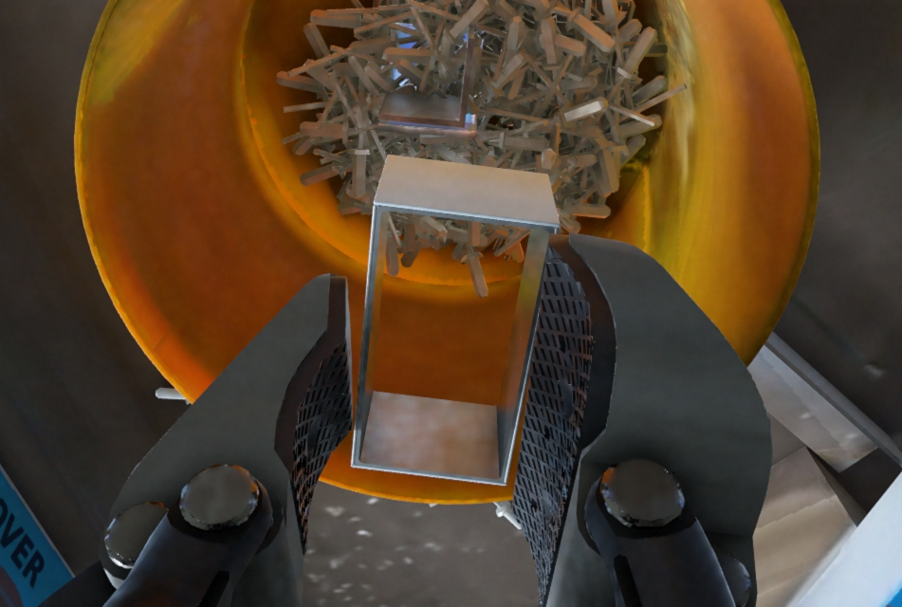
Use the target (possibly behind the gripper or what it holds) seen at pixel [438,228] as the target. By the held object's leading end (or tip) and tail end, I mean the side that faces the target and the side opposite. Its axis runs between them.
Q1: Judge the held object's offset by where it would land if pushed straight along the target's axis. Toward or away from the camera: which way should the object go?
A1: Toward the camera
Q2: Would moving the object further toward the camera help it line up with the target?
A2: Yes
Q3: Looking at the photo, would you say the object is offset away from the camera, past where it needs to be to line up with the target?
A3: Yes
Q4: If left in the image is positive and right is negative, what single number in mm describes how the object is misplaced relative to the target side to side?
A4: -2.8 mm
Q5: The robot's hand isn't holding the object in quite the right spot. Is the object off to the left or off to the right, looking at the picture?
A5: It's off to the right.
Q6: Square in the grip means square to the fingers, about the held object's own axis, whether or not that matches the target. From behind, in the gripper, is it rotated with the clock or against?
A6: with
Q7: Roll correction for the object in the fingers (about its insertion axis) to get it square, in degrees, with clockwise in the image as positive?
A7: -5°
